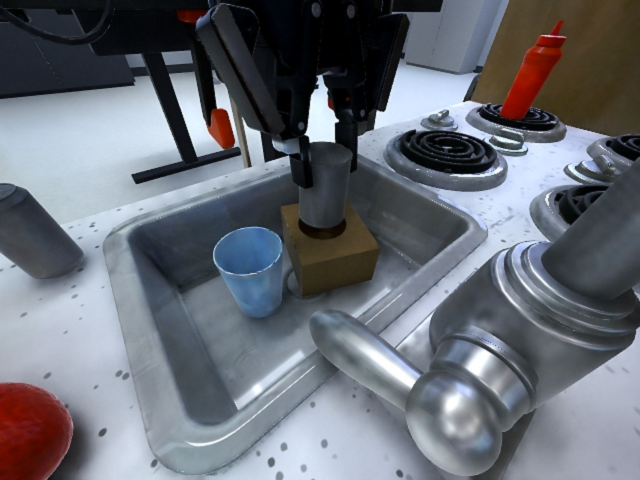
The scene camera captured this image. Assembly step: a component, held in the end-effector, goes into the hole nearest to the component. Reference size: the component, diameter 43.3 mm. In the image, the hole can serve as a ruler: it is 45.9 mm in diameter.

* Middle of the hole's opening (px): (322, 222)
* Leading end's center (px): (321, 213)
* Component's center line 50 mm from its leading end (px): (324, 164)
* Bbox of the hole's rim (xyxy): [298, 208, 346, 239]
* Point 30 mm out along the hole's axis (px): (323, 196)
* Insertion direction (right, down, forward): [-0.03, 0.72, 0.69]
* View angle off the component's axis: 52 deg
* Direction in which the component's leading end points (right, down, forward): [-0.04, 0.72, 0.69]
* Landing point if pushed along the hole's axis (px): (321, 218)
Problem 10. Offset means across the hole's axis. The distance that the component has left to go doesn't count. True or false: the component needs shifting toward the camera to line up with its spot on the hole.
True
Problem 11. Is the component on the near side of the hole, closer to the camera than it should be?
No
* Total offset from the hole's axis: 7.1 mm
